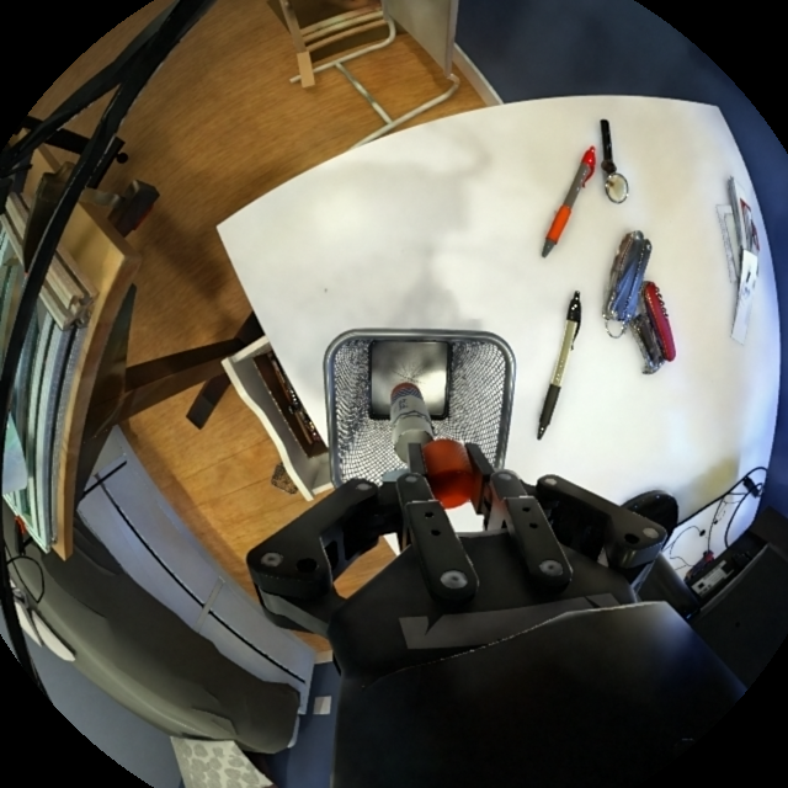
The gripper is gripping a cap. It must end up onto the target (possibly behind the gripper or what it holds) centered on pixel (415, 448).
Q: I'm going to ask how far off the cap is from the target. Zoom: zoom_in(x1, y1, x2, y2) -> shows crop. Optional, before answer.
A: zoom_in(380, 390, 520, 530)
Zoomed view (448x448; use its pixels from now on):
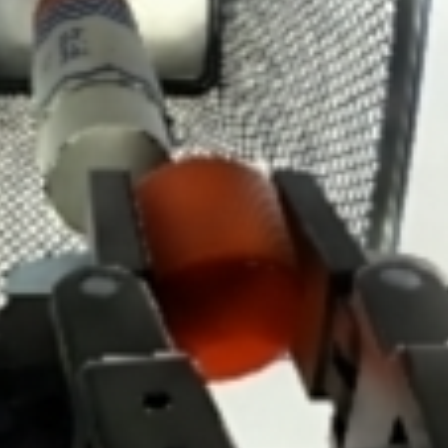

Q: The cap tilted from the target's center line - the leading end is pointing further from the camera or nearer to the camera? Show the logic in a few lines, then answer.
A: Leading end at (200, 223)
20 mm back along its center line: (217, 305)
If it were straight, that would be at (220, 286)
The difference has a component of 18.5 px further from the camera
At about 5.61 px/mm, that's 18.5 / 5.61 = 3.3 mm
Its back end leans asin(3.3 / 20) = 9° that way, so its leading end points nearer to the camera
Final answer: Nearer

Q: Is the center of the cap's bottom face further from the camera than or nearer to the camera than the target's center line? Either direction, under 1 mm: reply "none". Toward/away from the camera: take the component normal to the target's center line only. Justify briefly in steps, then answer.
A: Leading end at (200, 223), target at (111, 186)
Gap along the axis ≈ 13.0 mm
Pushed straight on, it lands at (189, 188)
Its miss has a component of 20.6 px further from the camera
Scale that way ≈ 5.11 px/mm
Offset = 20.6 / 5.11 = 4.0 mm
Final answer: Further

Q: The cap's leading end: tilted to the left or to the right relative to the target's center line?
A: Right
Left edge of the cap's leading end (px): (119, 240)
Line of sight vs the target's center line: 26°
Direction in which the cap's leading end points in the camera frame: [-0.01, -0.44, 0.90]
